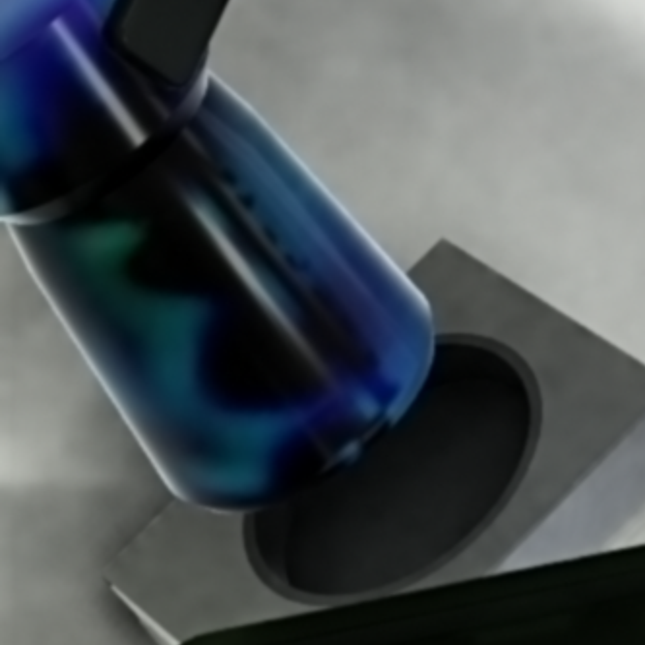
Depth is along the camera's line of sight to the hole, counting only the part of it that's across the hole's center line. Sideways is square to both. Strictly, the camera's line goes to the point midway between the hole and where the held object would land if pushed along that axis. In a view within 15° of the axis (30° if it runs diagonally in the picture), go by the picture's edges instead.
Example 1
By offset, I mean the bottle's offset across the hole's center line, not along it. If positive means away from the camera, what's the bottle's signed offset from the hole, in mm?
+7.4 mm
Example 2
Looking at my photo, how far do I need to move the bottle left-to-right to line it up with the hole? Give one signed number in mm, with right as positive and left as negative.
+5.8 mm
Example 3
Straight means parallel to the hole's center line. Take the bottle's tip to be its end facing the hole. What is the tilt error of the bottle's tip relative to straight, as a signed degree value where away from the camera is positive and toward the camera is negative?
-10.1°
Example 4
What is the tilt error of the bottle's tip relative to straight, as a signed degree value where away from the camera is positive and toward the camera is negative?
-10.1°
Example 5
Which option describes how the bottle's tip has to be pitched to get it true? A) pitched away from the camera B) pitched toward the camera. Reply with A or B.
A
